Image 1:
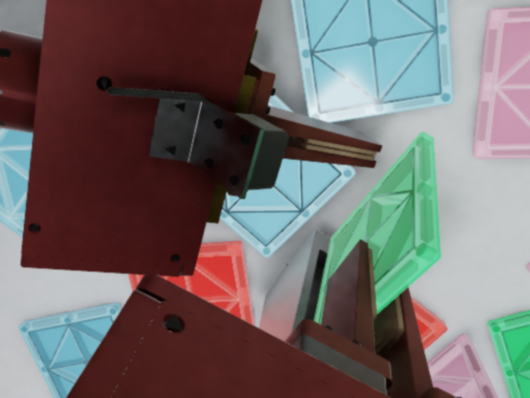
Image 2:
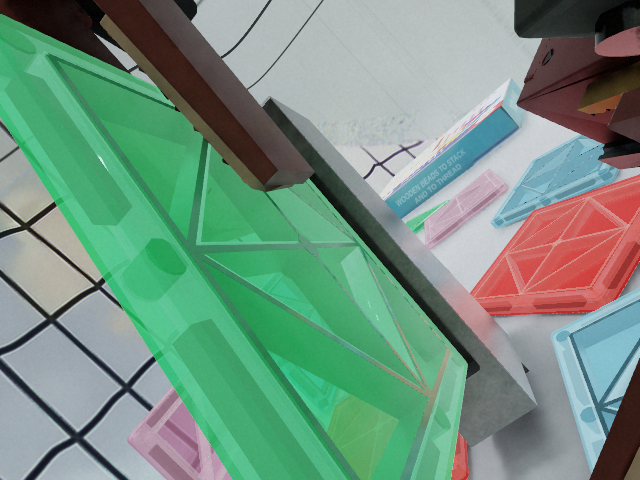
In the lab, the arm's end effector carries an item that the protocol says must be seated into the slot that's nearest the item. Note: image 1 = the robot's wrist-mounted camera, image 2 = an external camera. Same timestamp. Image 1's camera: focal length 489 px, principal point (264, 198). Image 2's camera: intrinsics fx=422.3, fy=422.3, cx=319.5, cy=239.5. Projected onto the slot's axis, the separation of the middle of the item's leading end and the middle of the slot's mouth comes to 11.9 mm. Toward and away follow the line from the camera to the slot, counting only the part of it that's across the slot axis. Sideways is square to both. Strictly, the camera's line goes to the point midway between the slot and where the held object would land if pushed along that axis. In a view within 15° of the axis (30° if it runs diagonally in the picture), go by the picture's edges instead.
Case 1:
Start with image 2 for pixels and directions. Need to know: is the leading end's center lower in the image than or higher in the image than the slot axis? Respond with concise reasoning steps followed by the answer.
Leading end at (357, 251), slot at (374, 265)
Gap along the axis ≈ 11.9 mm
Pushed straight in, it lands at (367, 248)
Its miss has a component of 17.0 px toward the top of the picture
Scale that way ≈ 3.53 px/mm
Offset = 17.0 / 3.53 = 4.8 mm
Final answer: higher
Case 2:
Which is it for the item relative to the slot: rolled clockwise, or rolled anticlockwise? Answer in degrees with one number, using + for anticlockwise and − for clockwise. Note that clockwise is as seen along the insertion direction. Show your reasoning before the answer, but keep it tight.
Across its leading end, its midline runs from (272, 152) to (457, 369)
Matched to the slot, that would run from (274, 149) to (454, 371)
So it's rolled about 1° anticlockwise
Final answer: +1
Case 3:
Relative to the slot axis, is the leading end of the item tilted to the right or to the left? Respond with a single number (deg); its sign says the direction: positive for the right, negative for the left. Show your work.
Leading end at (357, 251)
50 mm back along its center line: (260, 260)
If it were straight, that would be at (274, 281)
The difference has a component of 14.5 px to the left
At about 6.26 px/mm, that's 14.5 / 6.26 = 2.3 mm
Its back end leans asin(2.3 / 50) = 3° that way, so its leading end points to the right
Final answer: +3
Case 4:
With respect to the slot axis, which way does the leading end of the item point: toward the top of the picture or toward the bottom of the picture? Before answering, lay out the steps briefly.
Leading end at (357, 251)
50 mm back along its center line: (260, 260)
If it were straight, that would be at (274, 281)
The difference has a component of 19.5 px toward the top of the picture
At about 6.86 px/mm, that's 19.5 / 6.86 = 2.8 mm
Its back end leans asin(2.8 / 50) = 3° that way, so its leading end points toward the bottom of the picture
Final answer: down
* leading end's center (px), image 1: (325, 293)
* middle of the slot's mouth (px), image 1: (316, 302)
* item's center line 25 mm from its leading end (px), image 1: (355, 262)
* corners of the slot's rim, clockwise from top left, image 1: (319, 248), (332, 256), (312, 373), (294, 363)
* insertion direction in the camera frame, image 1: [-0.45, 0.69, 0.57]
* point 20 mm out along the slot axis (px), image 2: (357, 275)
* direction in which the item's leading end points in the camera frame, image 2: [0.37, 0.00, 0.93]
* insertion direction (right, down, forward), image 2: [0.32, -0.06, 0.94]
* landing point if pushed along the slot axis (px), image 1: (311, 308)
